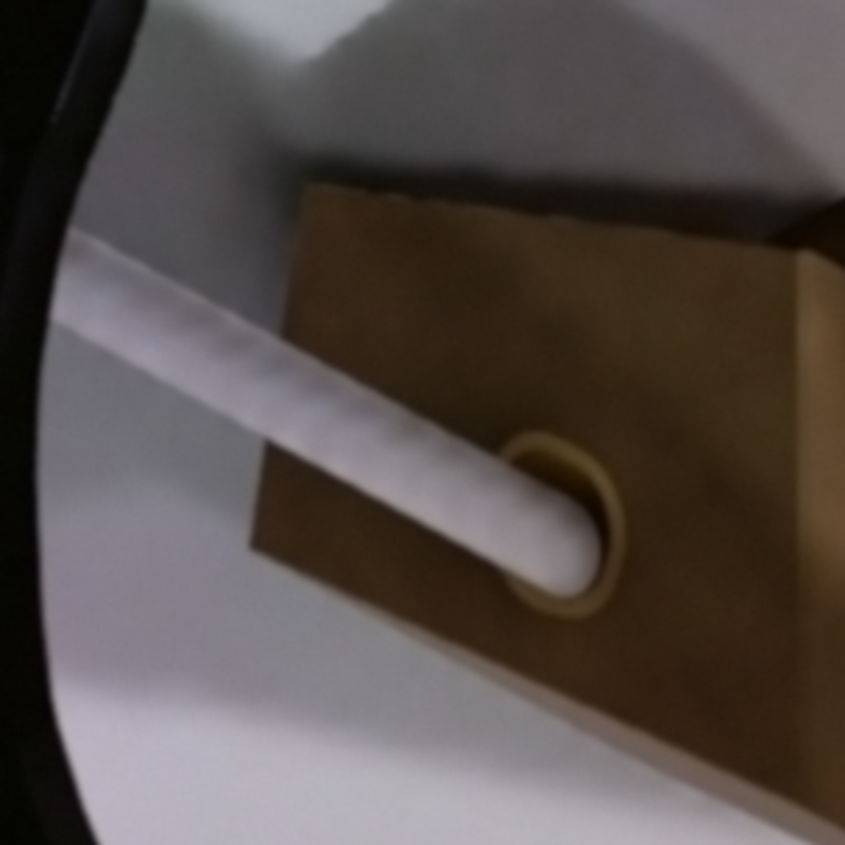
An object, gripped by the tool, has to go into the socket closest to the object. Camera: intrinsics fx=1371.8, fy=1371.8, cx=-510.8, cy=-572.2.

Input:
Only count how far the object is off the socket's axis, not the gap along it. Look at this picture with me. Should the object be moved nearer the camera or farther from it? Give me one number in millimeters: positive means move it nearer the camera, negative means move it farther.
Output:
-2 mm

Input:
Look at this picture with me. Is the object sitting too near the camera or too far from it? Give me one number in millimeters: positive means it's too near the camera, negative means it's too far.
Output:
+2 mm

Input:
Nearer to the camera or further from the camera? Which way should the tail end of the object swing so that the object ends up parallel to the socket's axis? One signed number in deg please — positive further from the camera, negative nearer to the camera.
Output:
0

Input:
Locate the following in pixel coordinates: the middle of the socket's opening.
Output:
[551, 520]

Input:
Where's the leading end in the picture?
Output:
[560, 545]

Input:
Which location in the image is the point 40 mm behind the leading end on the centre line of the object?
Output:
[173, 335]

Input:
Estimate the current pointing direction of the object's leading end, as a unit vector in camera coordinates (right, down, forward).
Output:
[0.88, 0.48, 0.01]

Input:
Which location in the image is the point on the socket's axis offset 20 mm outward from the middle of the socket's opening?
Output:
[362, 417]

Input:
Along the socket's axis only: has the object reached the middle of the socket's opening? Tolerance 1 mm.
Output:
Yes

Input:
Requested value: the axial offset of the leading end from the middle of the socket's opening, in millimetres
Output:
0 mm

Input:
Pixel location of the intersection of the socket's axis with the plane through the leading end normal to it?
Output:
[546, 518]

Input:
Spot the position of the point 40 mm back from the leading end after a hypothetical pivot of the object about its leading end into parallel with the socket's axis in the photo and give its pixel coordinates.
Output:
[175, 335]

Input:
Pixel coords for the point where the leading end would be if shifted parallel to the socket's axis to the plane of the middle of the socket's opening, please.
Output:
[565, 548]
